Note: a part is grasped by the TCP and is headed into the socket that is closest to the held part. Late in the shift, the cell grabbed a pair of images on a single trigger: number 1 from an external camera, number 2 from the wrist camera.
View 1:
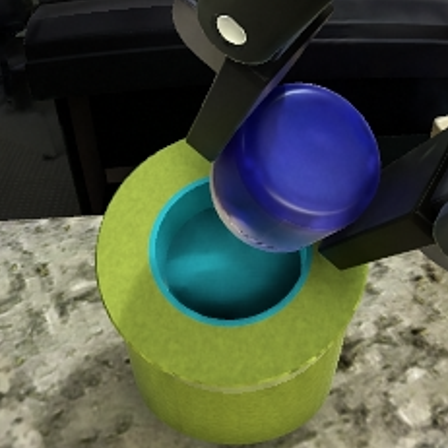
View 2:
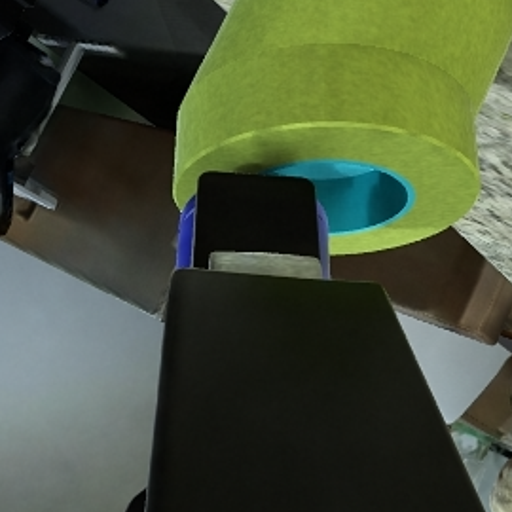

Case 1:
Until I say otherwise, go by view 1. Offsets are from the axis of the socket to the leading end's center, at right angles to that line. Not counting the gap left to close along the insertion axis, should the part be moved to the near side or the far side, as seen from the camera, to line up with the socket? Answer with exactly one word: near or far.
near

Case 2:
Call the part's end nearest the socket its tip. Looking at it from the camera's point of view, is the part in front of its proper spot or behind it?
behind

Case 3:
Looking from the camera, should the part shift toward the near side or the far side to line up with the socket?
Near side

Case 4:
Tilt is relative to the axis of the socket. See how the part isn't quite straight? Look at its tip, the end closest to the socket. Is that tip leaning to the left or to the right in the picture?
Left

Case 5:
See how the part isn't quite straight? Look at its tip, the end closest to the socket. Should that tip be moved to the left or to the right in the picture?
Right

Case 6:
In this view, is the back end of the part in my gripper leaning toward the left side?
No

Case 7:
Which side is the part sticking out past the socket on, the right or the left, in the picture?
right

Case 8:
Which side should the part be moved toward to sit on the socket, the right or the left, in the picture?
left

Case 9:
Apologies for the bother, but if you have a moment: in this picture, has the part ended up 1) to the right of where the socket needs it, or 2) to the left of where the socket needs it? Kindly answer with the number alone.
1

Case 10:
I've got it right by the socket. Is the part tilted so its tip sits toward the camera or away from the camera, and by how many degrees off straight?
Tip away from the camera, 11°

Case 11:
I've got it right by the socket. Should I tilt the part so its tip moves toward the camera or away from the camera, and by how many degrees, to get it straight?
Tip toward the camera, 11°
